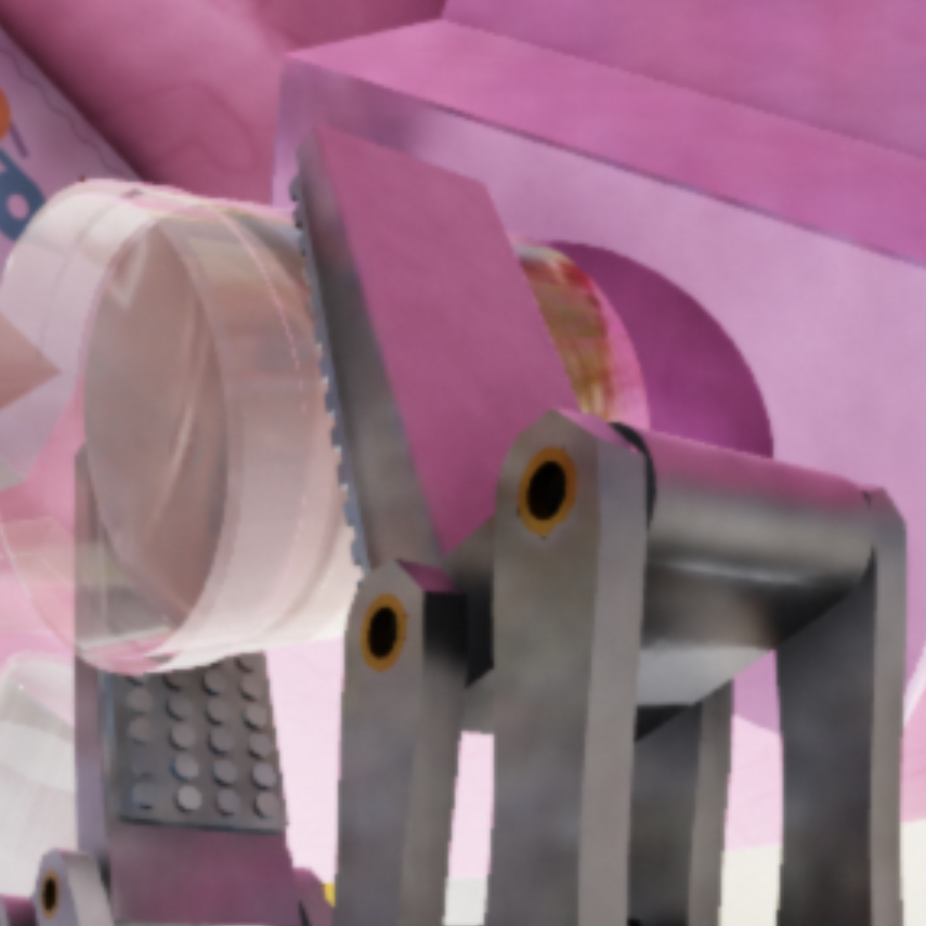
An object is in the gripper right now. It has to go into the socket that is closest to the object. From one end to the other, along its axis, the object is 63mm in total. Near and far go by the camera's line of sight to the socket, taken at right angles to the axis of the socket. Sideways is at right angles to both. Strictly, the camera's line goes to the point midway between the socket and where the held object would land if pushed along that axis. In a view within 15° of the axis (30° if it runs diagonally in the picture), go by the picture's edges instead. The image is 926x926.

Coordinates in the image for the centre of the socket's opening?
[584, 422]
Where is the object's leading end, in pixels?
[494, 416]
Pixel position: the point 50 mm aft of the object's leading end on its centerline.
[187, 423]
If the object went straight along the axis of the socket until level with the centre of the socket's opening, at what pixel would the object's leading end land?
[536, 388]
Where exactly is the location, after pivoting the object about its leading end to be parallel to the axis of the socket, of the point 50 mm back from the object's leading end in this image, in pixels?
[254, 573]
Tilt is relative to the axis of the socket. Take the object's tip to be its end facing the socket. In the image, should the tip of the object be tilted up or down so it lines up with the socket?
up
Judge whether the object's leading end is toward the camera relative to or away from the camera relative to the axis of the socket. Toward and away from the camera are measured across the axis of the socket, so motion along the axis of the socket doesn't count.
Away
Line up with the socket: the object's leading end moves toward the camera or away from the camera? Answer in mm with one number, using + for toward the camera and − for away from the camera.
+3.2
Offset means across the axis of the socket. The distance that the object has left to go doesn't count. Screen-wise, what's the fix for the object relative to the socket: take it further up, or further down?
Take it further down on the screen.
